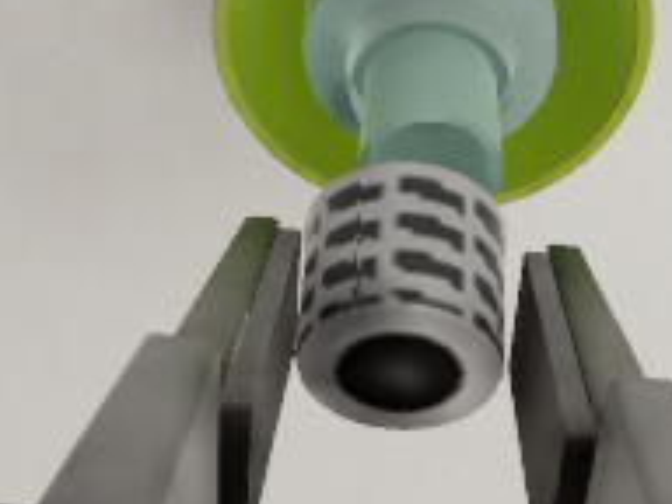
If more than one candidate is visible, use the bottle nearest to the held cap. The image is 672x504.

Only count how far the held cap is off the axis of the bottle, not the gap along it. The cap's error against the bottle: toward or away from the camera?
Away

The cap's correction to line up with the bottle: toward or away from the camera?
Toward

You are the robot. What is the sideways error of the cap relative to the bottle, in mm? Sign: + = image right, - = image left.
-3 mm

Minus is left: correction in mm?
3 mm

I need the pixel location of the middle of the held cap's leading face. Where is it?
(405, 238)

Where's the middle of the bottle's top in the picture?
(430, 173)

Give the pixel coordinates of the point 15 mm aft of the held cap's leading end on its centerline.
(401, 323)

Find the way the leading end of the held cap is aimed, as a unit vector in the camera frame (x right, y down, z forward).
[0.02, -0.72, 0.69]

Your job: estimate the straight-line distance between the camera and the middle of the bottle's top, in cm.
15.9 cm

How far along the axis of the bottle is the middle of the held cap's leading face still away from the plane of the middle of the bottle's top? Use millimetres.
8 mm

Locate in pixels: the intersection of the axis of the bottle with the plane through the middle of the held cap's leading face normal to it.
(430, 211)

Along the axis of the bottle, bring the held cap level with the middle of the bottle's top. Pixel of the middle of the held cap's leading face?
(406, 199)
